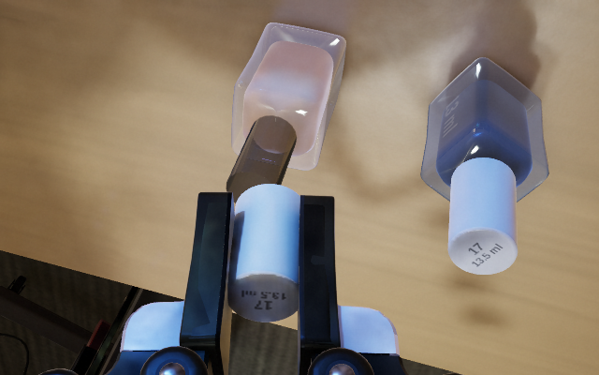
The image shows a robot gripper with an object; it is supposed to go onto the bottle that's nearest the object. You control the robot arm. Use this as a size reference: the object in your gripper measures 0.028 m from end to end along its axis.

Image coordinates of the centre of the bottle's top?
[250, 191]
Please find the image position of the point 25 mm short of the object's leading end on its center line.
[264, 289]
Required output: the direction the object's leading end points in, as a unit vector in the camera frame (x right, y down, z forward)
[0.02, -0.65, 0.76]
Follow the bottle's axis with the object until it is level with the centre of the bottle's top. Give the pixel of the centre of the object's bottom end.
[278, 189]
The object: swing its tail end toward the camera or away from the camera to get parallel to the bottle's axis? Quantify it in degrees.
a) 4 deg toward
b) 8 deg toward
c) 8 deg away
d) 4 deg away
d
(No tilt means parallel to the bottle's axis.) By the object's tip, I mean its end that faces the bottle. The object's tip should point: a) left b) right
b
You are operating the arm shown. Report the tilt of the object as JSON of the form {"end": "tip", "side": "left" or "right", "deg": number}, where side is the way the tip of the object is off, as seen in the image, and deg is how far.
{"end": "tip", "side": "left", "deg": 10}
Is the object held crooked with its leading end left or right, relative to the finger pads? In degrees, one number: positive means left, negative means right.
-1
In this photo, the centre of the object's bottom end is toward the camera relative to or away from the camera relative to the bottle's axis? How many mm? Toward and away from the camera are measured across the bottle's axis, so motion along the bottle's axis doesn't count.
toward, 4 mm
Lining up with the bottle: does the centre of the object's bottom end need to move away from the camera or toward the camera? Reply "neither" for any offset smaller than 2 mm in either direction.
away
